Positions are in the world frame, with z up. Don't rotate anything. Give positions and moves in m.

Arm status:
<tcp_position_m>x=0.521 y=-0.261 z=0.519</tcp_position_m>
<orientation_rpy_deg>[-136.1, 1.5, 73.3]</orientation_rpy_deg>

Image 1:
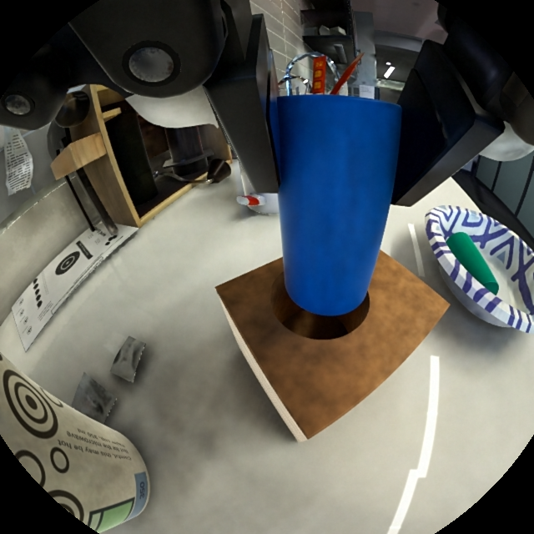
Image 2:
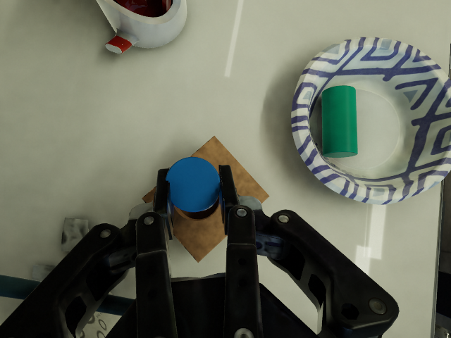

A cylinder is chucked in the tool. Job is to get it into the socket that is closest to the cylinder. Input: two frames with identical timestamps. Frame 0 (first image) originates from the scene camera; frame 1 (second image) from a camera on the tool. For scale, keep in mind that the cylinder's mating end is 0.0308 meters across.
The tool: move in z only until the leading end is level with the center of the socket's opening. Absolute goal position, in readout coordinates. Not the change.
x=0.521 y=-0.261 z=0.517
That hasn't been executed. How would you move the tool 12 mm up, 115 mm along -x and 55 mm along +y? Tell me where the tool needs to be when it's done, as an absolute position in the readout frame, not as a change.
x=0.406 y=-0.206 z=0.531
